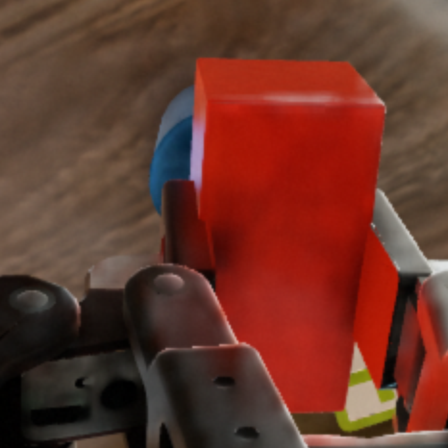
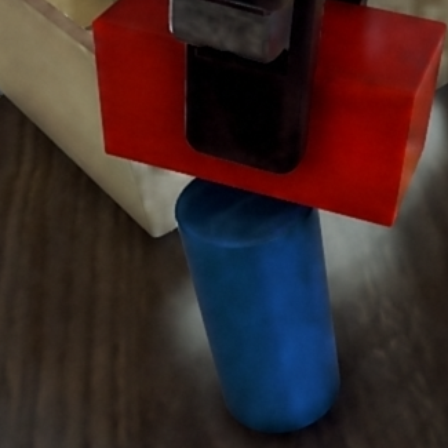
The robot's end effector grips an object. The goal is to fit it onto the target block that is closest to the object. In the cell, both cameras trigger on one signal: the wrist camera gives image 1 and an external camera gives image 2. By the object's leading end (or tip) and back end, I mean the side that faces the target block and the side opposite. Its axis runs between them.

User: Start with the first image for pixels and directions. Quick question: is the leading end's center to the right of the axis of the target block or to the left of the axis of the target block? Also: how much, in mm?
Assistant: Right, 8.1 mm

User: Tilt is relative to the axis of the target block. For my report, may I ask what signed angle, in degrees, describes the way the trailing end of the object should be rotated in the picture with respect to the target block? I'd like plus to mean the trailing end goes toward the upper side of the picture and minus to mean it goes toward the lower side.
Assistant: +9.5°

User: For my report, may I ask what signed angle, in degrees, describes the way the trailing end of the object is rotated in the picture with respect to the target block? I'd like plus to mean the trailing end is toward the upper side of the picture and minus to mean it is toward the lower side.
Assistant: -9.5°

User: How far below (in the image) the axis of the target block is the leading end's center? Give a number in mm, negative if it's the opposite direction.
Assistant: 3.5

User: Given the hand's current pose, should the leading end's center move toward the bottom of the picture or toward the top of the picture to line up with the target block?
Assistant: Up

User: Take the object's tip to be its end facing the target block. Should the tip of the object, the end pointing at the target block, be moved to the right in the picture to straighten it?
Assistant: Yes

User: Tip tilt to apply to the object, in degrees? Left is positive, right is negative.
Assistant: -3.9°
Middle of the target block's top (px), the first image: (220, 180)
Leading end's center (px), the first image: (261, 204)
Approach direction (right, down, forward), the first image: [-0.01, -0.03, 1.00]
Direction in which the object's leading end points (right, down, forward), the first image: [-0.07, -0.20, 0.98]
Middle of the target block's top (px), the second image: (245, 199)
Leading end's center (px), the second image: (268, 151)
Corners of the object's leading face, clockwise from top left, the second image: (164, 85), (424, 148), (391, 229), (102, 154)
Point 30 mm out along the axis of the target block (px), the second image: (221, 73)
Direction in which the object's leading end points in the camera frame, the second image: [-0.09, 0.75, 0.65]
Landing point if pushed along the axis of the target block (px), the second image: (272, 177)
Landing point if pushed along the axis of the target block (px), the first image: (259, 196)

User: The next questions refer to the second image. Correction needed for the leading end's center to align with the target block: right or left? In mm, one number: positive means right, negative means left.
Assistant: -6.5

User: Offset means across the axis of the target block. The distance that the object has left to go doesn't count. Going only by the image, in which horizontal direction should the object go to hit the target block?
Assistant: Leftward
